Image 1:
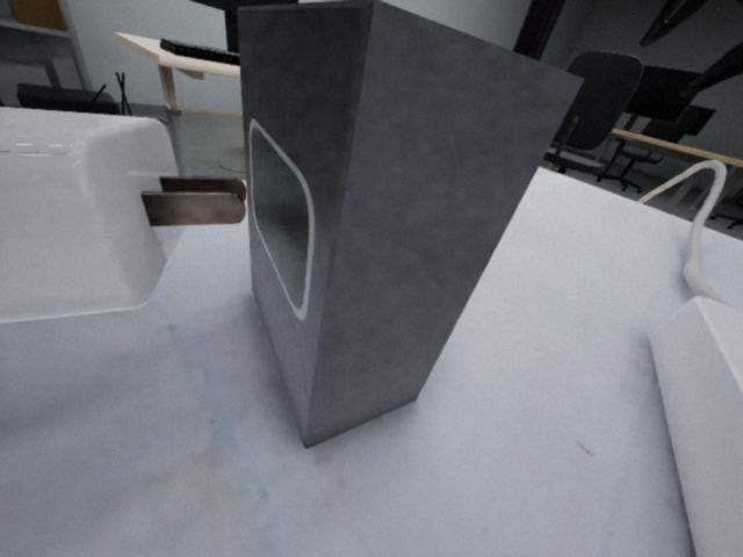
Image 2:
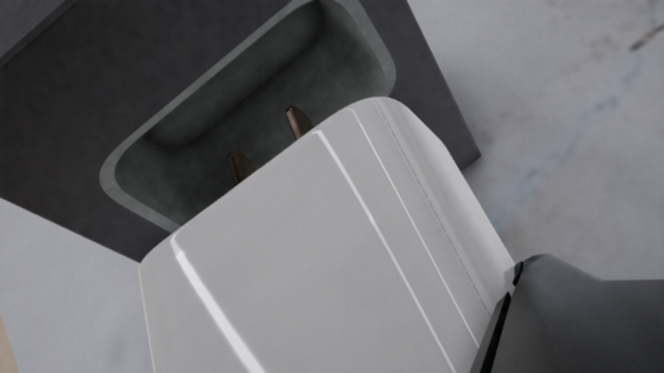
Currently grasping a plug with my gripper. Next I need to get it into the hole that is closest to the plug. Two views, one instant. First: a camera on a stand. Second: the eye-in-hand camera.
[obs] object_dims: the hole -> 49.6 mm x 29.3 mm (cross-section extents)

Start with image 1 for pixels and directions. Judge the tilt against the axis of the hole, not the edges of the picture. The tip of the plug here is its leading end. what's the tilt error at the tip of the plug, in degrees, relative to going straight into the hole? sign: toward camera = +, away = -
+11°
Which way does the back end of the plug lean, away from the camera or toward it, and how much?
Away from the camera, 11 degrees.
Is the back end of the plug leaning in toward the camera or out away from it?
away
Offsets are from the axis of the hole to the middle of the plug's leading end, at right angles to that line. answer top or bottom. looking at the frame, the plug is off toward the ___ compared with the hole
top
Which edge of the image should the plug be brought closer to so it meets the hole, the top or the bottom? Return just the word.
bottom
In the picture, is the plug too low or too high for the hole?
It's too high in the picture.
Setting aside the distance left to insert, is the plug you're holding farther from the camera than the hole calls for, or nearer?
Nearer
